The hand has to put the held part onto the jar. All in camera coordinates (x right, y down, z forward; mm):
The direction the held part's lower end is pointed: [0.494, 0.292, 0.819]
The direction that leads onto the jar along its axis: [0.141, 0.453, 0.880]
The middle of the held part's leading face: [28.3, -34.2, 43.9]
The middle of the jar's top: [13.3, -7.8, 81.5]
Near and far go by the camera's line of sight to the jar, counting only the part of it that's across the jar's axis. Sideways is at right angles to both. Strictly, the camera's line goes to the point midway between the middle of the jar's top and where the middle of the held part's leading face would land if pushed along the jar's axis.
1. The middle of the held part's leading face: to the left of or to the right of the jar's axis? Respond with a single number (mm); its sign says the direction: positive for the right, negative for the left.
+18.7
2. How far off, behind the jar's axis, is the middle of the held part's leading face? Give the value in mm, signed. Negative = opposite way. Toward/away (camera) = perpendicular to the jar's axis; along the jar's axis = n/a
+12.0
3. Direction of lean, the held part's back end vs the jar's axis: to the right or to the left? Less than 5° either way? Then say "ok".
Left
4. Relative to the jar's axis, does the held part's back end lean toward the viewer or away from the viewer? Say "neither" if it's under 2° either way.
Toward
